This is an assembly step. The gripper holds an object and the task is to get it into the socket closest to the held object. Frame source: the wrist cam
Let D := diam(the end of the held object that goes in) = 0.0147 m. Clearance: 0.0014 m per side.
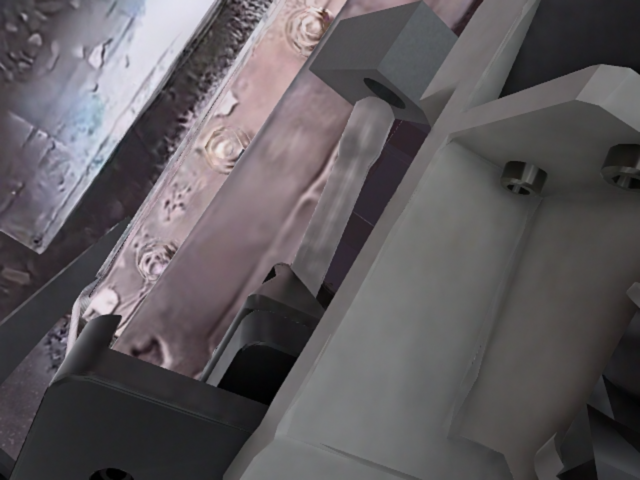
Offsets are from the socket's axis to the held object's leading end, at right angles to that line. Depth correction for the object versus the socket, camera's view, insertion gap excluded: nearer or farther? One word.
nearer

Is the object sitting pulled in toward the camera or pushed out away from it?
Pushed out away from the camera, 4 mm.

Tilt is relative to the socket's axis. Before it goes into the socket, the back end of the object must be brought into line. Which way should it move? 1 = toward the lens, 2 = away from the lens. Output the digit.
2

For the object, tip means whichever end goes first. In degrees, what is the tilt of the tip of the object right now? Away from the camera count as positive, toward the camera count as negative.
+14°

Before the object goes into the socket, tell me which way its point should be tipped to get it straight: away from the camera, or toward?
Toward

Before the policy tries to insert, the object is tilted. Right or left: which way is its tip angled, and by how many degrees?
Left, 11 degrees

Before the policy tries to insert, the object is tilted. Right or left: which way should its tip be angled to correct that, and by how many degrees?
Right, 11 degrees

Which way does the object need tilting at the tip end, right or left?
Right
